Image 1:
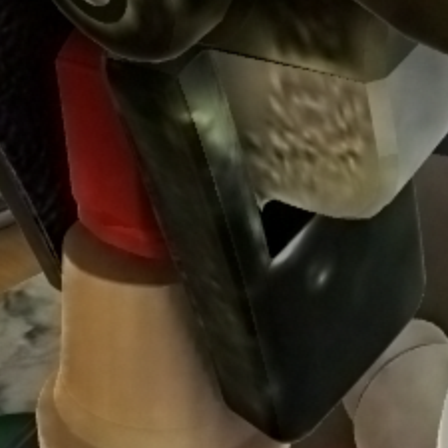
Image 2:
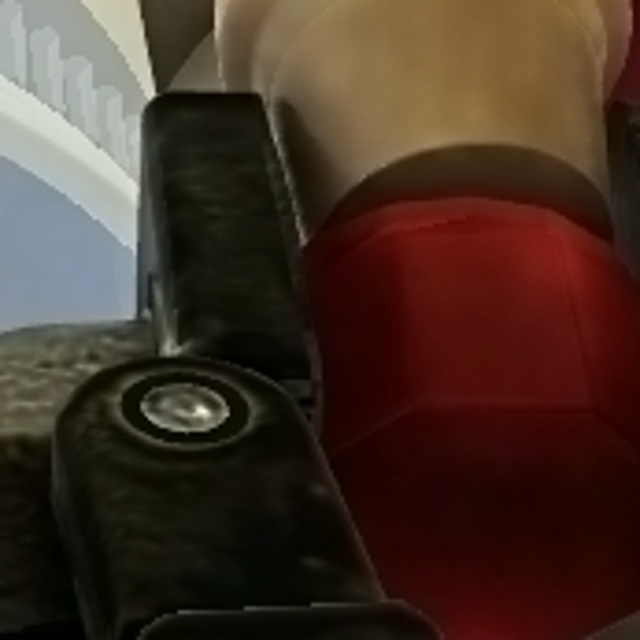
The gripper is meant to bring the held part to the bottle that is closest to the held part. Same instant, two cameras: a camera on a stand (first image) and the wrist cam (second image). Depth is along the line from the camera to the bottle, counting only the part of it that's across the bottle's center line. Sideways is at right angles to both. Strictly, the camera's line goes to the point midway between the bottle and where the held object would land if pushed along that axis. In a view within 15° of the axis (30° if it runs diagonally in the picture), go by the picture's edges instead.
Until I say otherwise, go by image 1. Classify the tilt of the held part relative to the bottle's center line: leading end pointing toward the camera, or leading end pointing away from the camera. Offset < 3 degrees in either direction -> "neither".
neither
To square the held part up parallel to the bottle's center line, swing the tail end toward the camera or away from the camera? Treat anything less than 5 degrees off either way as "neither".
neither
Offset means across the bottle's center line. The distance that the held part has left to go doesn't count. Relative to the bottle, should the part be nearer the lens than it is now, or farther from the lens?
Nearer
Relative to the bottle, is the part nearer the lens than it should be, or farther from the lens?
Farther
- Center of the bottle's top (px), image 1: (158, 234)
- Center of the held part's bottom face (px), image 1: (204, 199)
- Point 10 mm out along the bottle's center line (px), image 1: (149, 127)
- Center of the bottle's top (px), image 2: (463, 253)
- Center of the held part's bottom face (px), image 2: (442, 338)
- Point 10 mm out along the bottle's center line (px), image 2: (488, 384)
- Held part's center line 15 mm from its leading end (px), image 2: (476, 546)
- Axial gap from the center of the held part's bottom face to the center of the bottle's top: 1.9 mm
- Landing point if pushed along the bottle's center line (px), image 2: (438, 314)
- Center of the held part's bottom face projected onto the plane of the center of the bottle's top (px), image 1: (205, 218)
